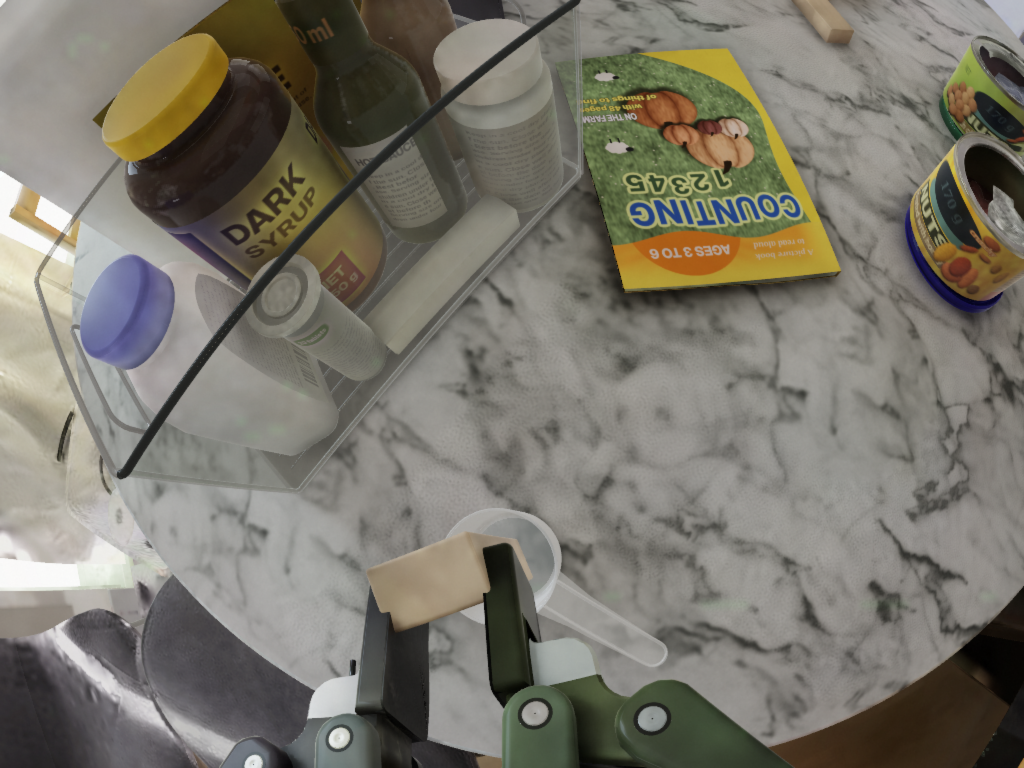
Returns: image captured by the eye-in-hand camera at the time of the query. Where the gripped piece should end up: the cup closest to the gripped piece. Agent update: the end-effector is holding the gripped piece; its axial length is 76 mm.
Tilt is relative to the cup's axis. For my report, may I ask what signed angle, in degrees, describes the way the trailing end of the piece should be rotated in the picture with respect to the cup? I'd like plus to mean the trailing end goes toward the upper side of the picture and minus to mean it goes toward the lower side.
-4°

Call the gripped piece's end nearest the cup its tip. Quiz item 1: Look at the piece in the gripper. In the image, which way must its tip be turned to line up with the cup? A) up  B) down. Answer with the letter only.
A

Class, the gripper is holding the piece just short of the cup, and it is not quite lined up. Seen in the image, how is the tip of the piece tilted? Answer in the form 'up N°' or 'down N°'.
down 4°

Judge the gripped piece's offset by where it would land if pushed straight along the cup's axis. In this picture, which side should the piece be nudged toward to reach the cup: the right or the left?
It should be nudged toward the left.

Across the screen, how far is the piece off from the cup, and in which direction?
1.8 mm to the right

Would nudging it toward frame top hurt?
Yes

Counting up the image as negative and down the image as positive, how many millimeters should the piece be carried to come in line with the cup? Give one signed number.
+0.7 mm

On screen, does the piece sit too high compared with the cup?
Yes

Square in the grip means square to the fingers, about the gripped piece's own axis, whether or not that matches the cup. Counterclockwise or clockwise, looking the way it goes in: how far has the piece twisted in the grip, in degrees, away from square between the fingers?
counterclockwise, 8 degrees

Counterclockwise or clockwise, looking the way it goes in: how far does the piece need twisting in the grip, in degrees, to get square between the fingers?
clockwise, 8 degrees
